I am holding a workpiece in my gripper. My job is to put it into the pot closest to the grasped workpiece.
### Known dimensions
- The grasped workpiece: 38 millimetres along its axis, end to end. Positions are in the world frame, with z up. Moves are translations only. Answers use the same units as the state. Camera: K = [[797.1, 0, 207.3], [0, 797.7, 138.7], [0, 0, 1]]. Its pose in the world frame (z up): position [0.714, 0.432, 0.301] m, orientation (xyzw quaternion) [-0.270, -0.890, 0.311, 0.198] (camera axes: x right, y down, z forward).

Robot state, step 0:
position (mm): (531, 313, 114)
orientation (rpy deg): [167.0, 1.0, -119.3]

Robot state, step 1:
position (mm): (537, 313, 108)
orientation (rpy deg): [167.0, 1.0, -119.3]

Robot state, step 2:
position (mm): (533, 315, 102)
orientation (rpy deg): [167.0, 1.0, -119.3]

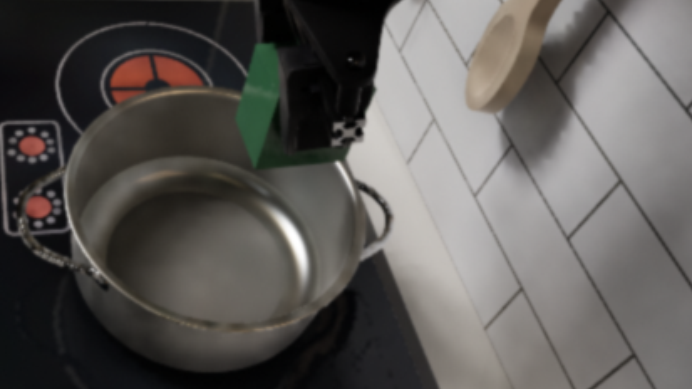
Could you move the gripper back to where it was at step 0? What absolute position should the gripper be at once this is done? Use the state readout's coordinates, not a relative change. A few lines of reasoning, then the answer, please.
Now at (533, 315, 102)
Move by (-2, -2, 12)
x: 533 - 2 = 531
y: 315 - 2 = 313
z: 102 + 12 = 114
=> (531, 313, 114)
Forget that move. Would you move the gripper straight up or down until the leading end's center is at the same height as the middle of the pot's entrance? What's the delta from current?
(0, 0, -29)
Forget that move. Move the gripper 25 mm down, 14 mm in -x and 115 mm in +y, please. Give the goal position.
(519, 430, 77)
